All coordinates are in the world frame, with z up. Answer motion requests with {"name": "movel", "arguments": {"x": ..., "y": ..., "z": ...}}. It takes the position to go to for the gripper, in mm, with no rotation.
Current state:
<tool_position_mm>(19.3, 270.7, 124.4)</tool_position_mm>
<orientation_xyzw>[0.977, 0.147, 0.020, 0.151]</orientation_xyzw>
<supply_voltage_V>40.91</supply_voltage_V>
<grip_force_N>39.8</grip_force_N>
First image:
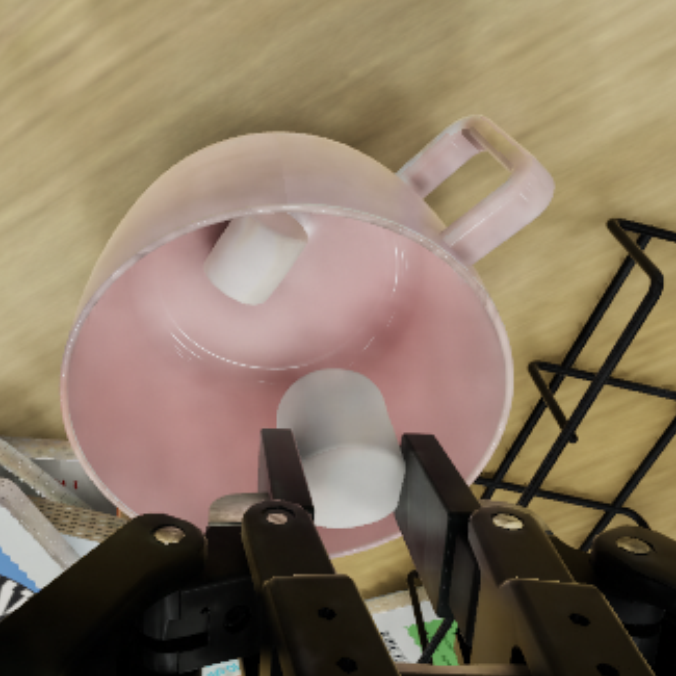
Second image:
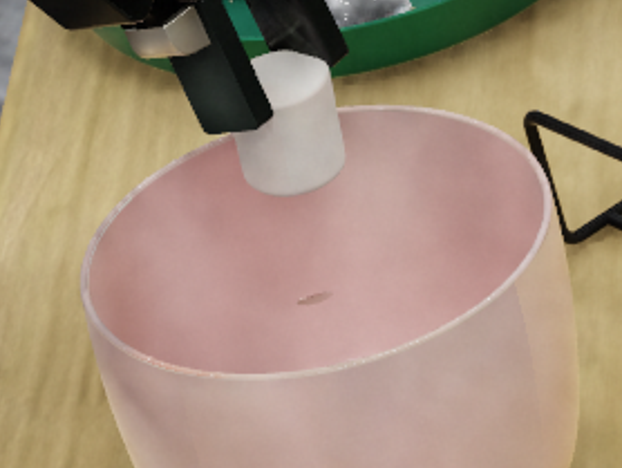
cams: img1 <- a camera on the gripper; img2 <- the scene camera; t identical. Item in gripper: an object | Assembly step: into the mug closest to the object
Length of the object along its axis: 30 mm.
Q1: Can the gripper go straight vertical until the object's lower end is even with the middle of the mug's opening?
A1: {"name": "movel", "arguments": {"x": 19.3, "y": 270.7, "z": 109.6}}
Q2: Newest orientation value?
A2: [0.977, 0.147, 0.020, 0.151]
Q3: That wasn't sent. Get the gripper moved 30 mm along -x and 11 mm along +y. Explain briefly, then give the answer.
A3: Now at (19.3, 270.7, 124.4)
Move by (-30.0, 11.0, 0.0)
x: 19.3 - 30.0 = -10.7
y: 270.7 + 11.0 = 281.7
z: 124.4 + 0.0 = 124.4
Answer: {"name": "movel", "arguments": {"x": -10.7, "y": 281.7, "z": 124.4}}
